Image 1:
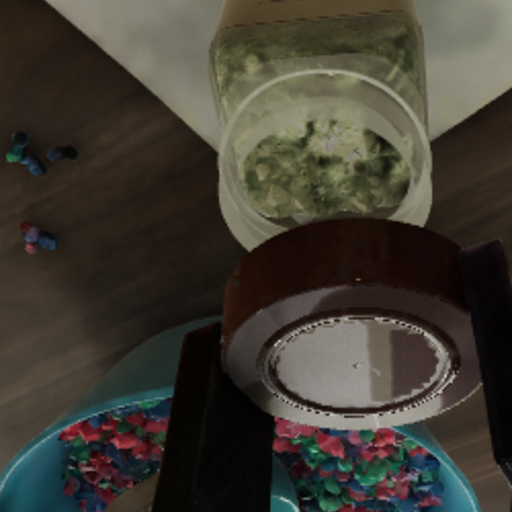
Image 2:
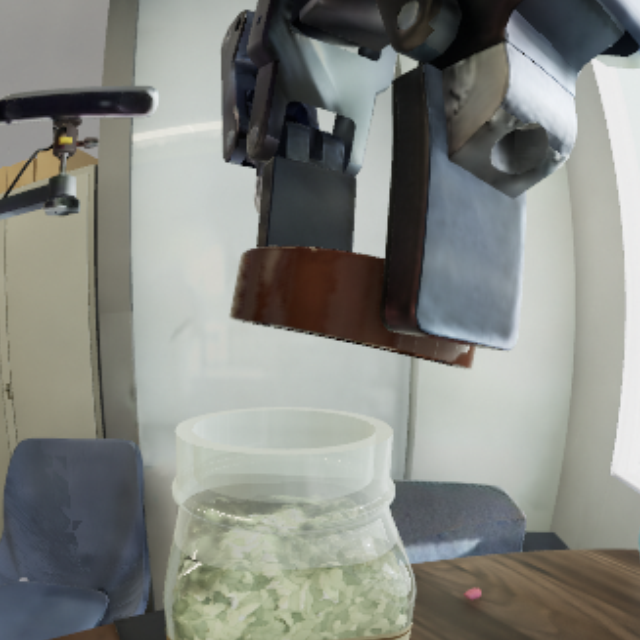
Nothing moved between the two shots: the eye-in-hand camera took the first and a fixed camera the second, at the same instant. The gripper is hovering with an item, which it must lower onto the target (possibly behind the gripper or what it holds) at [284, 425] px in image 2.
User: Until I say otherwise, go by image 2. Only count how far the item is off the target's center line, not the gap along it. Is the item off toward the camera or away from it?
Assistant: away

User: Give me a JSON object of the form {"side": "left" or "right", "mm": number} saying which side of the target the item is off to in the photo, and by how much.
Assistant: {"side": "right", "mm": 11.7}

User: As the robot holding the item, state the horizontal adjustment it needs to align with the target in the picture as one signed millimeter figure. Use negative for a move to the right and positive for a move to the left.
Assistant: +11.7 mm

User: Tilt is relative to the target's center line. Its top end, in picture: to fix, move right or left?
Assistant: left

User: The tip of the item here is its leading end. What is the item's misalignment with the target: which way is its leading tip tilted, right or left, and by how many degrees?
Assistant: Left, 11 degrees
